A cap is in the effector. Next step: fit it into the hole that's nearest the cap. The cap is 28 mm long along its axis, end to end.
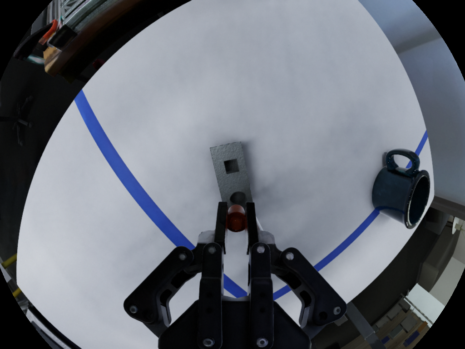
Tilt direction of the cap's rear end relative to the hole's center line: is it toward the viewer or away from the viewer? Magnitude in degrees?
toward, 2°
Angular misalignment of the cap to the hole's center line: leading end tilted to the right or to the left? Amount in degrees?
right, 5°
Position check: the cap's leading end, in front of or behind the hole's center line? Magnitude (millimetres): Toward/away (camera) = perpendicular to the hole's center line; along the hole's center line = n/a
in front, 4.4 mm
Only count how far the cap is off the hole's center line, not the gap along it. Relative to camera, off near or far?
Near
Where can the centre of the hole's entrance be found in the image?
(238, 200)
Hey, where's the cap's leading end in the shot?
(236, 211)
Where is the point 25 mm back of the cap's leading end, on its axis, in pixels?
(236, 223)
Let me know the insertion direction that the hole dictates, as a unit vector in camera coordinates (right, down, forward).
[-0.07, -0.17, 0.98]
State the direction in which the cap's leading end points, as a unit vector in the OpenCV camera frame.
[0.02, -0.16, 0.99]
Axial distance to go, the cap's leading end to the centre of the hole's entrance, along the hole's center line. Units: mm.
Hard to tell from this far: roughly 29 to 50 mm. A closer look would settle it.
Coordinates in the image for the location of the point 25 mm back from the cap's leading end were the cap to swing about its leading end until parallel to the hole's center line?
(239, 223)
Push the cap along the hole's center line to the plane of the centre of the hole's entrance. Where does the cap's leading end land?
(232, 198)
